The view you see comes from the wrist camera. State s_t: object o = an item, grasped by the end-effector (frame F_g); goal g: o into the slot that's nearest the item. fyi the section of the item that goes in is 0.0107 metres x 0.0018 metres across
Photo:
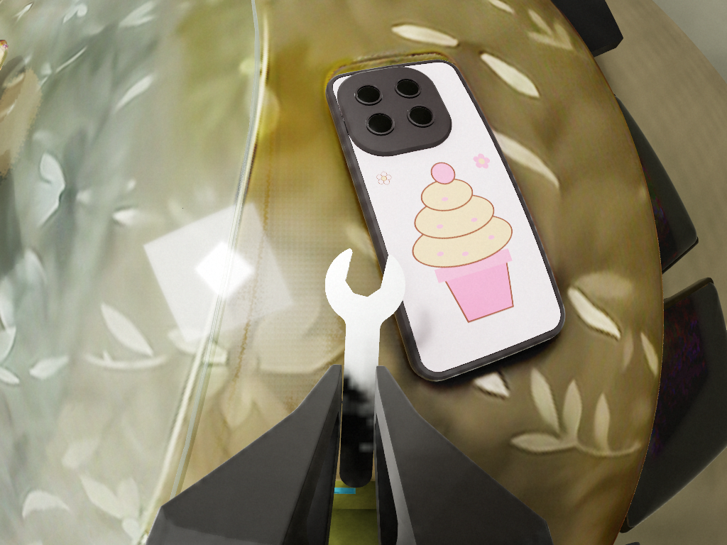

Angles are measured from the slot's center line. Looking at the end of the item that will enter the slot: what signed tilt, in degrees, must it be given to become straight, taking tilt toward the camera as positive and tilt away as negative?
-23°

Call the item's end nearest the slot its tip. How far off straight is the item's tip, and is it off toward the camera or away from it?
23°, toward the camera

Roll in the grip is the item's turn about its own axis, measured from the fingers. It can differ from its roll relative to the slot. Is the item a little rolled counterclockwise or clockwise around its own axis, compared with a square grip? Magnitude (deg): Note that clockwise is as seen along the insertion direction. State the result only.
clockwise, 3 degrees

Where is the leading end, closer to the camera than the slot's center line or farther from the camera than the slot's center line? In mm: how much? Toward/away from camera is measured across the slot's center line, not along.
closer, 3 mm

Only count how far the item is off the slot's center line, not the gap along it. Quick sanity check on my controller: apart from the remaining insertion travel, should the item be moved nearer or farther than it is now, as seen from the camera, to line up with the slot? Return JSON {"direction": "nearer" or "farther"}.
{"direction": "farther"}

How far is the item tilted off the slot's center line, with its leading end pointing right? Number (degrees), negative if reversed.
-2

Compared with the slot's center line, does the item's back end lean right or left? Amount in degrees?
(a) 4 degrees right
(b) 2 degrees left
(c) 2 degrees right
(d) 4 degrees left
c

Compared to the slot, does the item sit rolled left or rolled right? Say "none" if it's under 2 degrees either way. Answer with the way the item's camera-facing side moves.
left

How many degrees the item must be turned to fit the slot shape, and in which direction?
4° counterclockwise
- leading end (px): (355, 486)
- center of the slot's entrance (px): (336, 490)
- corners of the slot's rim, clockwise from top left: (320, 487), (353, 488), (353, 493), (319, 492)
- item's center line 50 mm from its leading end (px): (361, 338)
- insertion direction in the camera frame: [-0.03, 0.97, 0.23]
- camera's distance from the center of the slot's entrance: 13.4 cm
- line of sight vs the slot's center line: 43 degrees
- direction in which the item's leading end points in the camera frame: [-0.04, 0.99, -0.16]
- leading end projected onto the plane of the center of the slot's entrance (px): (355, 497)
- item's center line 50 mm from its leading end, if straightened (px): (358, 354)
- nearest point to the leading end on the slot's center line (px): (336, 479)
